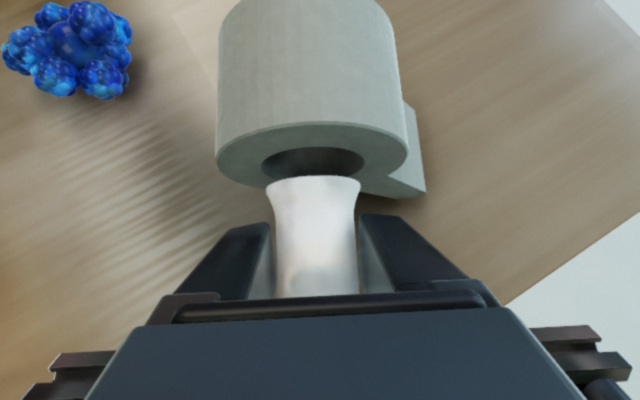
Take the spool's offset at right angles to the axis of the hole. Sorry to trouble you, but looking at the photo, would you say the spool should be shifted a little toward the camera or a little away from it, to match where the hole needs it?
toward
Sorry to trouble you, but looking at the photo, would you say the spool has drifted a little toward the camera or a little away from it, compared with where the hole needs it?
away
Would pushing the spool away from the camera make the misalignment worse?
Yes
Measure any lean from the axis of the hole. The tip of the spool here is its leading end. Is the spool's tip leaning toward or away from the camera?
It's leaning toward the camera.
